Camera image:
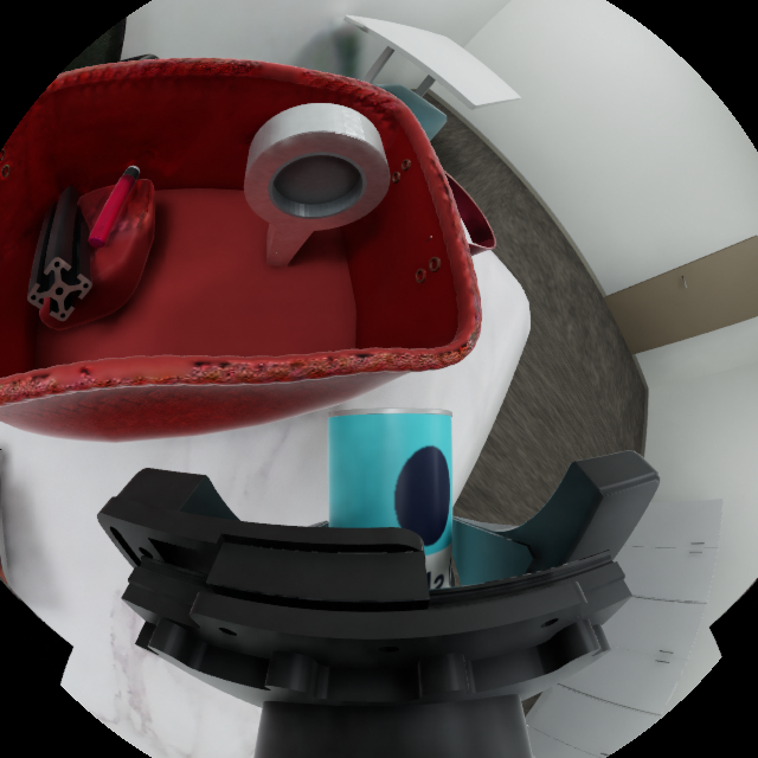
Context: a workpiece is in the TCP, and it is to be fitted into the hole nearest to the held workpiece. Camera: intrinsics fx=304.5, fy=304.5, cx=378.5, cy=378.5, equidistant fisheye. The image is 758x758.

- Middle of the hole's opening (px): (317, 189)
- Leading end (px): (389, 414)
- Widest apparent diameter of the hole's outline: 91 px
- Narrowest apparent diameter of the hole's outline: 61 px
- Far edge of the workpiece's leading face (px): (385, 418)
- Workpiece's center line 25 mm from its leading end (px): (390, 463)
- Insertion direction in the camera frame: [-0.15, -0.98, 0.14]
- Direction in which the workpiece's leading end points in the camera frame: [-0.01, -0.98, 0.20]
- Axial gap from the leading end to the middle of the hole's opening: 161 mm
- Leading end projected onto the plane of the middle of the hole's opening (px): (352, 175)
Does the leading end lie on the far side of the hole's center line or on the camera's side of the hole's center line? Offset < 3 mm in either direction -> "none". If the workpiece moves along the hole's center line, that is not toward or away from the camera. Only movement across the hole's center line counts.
Camera's side
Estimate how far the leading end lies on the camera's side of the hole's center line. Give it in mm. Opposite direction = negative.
10
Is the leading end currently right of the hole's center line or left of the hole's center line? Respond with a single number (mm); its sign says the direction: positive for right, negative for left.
25
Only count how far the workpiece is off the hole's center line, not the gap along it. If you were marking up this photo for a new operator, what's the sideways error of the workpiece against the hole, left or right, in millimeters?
Right, 25 mm
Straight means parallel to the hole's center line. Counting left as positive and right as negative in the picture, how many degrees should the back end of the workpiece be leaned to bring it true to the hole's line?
-8°
